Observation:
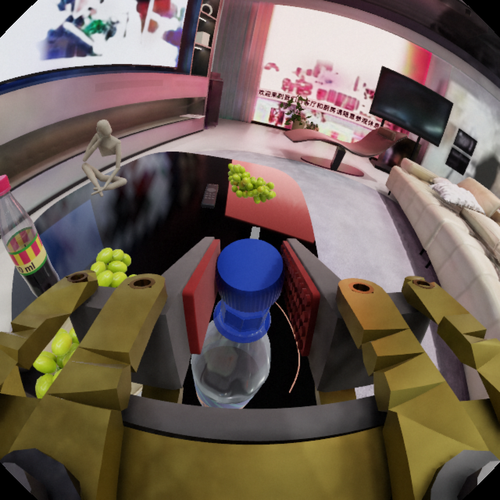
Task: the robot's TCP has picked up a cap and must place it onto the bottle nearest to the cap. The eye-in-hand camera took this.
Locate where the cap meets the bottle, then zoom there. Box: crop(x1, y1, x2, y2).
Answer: crop(200, 230, 320, 350)
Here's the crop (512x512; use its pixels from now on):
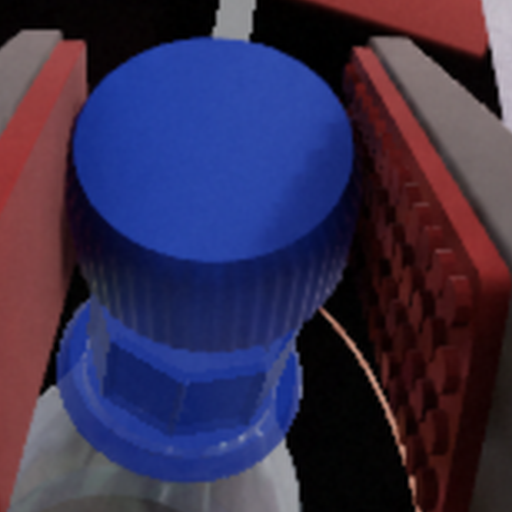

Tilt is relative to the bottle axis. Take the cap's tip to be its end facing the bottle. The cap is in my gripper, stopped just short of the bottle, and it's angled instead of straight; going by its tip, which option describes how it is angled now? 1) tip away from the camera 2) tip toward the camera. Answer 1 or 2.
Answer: 1

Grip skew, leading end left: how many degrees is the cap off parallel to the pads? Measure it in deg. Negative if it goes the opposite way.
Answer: -1

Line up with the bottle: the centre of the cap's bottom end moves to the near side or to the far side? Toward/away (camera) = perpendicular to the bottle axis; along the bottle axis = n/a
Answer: near side

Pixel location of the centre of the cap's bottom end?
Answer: [212, 227]

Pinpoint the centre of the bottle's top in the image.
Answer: [199, 294]

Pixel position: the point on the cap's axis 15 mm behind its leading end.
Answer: [213, 146]

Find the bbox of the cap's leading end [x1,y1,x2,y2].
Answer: [74, 120, 349, 352]

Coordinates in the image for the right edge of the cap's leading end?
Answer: [348, 252]

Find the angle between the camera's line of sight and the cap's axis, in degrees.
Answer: 32°

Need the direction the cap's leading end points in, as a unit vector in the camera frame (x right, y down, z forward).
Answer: [-0.01, 0.65, 0.76]

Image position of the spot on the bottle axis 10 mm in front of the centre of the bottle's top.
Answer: [213, 240]

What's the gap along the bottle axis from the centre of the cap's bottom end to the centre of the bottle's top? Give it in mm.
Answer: 10.0 mm

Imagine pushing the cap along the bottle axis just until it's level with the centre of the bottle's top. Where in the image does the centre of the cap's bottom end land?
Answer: [198, 282]

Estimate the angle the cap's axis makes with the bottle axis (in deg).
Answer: 13°
